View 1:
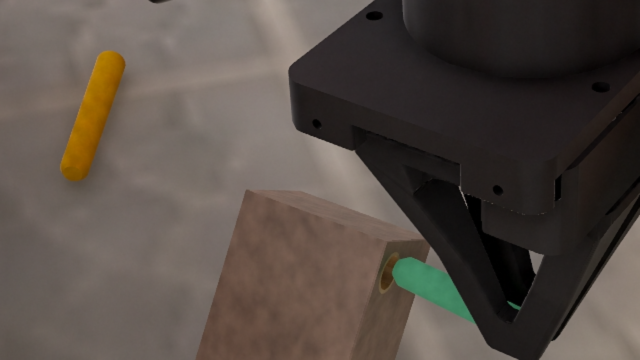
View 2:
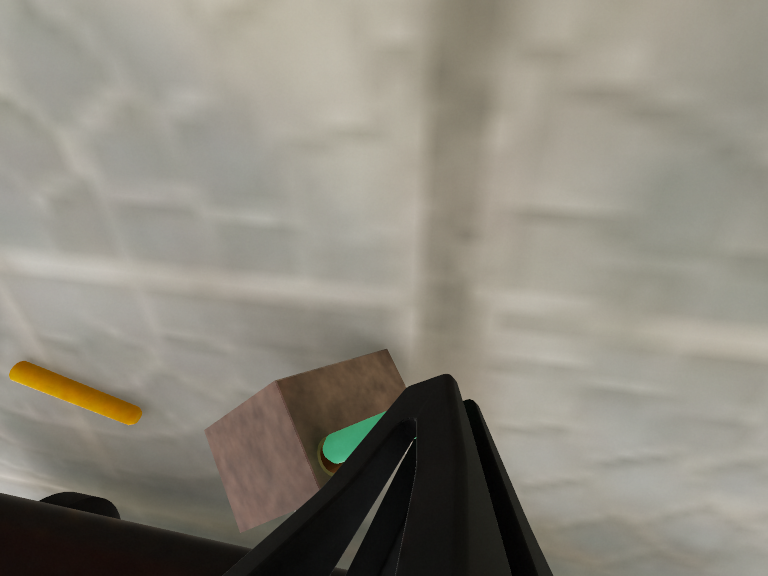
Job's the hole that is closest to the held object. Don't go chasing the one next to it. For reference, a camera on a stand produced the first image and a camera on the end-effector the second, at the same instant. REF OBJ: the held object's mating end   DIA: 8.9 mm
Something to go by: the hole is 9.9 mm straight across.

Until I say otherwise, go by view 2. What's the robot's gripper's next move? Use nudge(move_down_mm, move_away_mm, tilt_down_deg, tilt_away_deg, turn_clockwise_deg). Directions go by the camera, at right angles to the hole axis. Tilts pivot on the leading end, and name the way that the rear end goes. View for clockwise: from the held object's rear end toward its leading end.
nudge(2.0, 1.8, -5, -4, 0)
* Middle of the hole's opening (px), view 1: (389, 272)
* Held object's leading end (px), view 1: (397, 267)
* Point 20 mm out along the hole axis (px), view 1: (455, 297)
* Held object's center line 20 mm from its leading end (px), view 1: (459, 297)
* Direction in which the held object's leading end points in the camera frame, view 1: [-0.81, -0.37, 0.46]
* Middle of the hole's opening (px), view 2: (333, 455)
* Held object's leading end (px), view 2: (329, 450)
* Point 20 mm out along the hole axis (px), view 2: (379, 433)
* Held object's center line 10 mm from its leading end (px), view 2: (353, 441)
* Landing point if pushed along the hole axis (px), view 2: (326, 451)
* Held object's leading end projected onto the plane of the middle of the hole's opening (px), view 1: (393, 266)
